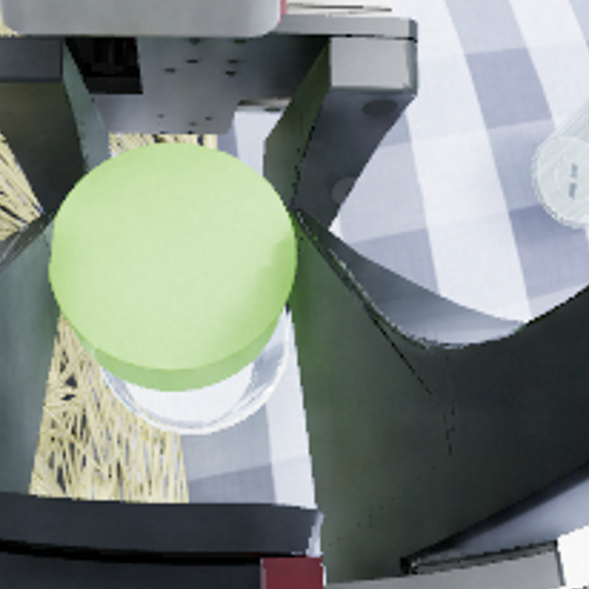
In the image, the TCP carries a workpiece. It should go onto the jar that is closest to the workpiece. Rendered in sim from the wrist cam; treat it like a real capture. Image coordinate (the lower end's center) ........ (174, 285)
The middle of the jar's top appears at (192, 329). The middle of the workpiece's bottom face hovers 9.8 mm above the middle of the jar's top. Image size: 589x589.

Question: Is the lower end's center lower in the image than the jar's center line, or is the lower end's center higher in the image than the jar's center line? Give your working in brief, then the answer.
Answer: Lower end at (174, 285), jar at (192, 329)
Gap along the axis ≈ 9.8 mm
Pushed straight on, it lands at (174, 293)
Its miss has a component of 35.8 px toward the top of the picture
Scale that way ≈ 4.1 px/mm
Offset = 35.8 / 4.1 = 8.7 mm
So: higher
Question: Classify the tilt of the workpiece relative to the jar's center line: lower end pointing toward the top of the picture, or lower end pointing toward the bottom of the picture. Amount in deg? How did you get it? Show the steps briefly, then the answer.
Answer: Lower end at (174, 285)
20 mm back along its center line: (171, 251)
If it were straight, that would be at (175, 263)
The difference has a component of 12.8 px toward the top of the picture
At about 4.83 px/mm, that's 12.8 / 4.83 = 2.7 mm
Its top leans asin(2.7 / 20) = 8° that way, so its lower end points toward the bottom of the picture
So: down, 8 degrees
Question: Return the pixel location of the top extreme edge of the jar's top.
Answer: (191, 236)
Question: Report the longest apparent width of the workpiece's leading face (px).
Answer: 219 px
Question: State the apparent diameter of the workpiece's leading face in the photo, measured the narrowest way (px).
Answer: 202 px
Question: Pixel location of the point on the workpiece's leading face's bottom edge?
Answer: (174, 392)
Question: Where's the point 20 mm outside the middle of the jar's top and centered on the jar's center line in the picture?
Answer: (196, 315)
